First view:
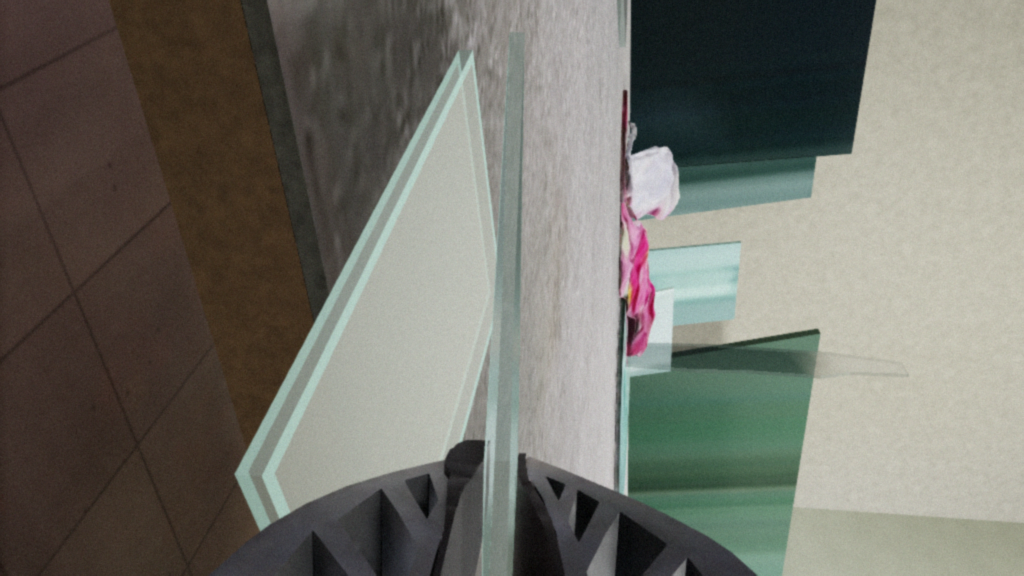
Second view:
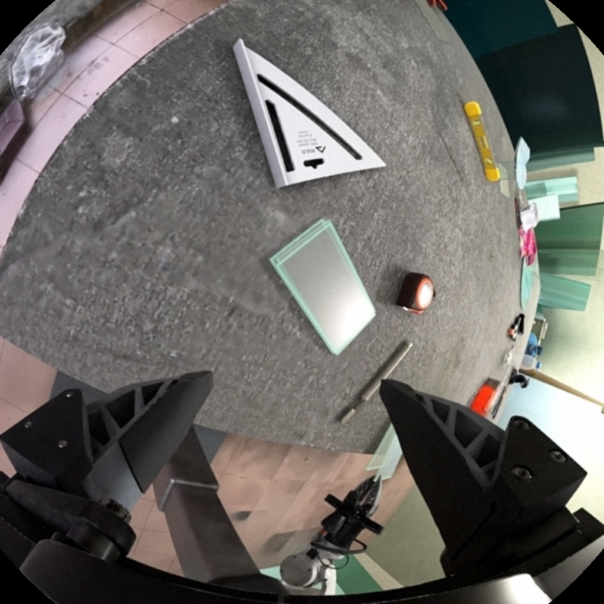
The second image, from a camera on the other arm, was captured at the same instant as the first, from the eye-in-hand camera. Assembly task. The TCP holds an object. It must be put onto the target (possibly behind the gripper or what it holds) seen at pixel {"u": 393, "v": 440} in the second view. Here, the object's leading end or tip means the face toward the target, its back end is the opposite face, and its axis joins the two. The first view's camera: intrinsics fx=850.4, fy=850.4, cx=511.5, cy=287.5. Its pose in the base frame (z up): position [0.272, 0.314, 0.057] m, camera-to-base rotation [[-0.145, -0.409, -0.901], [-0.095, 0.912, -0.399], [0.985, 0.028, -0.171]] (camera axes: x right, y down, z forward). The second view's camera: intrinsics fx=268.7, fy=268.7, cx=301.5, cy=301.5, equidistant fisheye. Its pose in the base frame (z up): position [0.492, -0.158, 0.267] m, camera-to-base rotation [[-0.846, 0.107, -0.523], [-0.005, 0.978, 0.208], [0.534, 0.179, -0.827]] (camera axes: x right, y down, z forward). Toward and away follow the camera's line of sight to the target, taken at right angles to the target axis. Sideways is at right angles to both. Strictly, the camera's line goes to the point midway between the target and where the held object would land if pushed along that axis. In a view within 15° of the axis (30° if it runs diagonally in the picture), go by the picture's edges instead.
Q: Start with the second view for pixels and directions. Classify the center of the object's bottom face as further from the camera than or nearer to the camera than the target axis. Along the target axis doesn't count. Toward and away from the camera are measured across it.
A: nearer

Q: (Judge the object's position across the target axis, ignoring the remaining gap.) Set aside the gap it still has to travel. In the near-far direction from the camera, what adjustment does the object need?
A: Move it farther from the camera.

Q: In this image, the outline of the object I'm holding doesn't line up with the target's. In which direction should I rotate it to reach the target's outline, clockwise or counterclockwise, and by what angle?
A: Counterclockwise, 3°.

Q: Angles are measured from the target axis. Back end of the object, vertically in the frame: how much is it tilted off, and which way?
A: 9°, up

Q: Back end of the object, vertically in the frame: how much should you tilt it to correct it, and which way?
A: 9°, down

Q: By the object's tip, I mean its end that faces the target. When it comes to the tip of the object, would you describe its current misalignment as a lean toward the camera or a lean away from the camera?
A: Toward

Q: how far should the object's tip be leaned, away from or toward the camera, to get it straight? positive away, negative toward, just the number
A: +4°

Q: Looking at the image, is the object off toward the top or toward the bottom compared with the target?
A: It's off toward the bottom of the image.

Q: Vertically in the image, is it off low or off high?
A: Low

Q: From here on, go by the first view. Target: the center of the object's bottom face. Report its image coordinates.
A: (496,346)

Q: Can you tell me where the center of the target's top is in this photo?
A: (433,345)

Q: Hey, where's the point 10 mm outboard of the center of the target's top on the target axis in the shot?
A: (474,347)

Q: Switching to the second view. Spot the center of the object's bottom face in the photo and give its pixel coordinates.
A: (395,448)

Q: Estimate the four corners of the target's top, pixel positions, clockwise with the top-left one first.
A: (400,409), (417,411), (387,467), (366,470)

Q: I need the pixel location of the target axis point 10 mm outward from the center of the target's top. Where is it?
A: (396,443)

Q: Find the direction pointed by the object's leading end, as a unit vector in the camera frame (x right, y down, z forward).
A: [-0.66, -0.10, 0.74]

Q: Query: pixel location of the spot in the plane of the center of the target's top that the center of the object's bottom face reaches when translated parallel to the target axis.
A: (389,444)

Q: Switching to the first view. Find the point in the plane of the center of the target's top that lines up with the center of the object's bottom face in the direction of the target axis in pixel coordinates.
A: (419,343)
